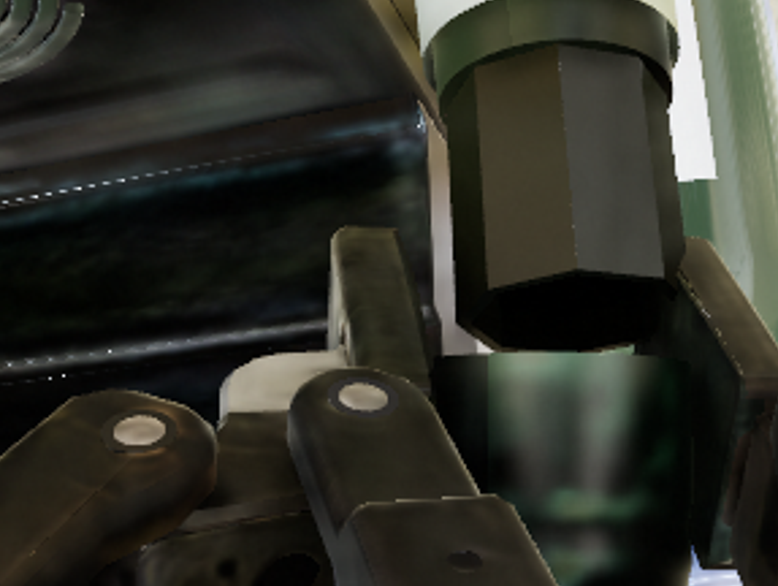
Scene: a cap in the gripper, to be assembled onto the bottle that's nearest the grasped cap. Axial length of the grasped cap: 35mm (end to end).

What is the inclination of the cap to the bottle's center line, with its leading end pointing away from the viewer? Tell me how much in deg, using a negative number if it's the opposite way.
-14.2

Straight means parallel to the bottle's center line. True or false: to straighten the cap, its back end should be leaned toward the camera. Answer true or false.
true

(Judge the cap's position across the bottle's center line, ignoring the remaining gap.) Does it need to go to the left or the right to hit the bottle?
right

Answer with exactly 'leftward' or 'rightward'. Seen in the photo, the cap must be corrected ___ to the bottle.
rightward

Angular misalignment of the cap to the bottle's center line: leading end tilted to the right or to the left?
Right

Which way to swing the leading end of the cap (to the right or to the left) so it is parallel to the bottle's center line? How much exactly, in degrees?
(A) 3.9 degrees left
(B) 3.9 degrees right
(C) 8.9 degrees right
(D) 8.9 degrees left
A

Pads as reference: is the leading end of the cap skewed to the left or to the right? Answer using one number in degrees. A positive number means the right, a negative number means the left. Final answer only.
-0.1

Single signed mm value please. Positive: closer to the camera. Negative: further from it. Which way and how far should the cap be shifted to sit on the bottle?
-3.8

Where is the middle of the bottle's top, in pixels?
x=573, y=316

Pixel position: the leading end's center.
x=544, y=367

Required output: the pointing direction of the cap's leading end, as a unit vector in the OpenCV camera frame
[0.03, -0.98, 0.20]

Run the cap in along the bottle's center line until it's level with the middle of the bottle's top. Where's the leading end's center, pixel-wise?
x=540, y=306

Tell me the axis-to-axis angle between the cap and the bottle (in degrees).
14.7 degrees
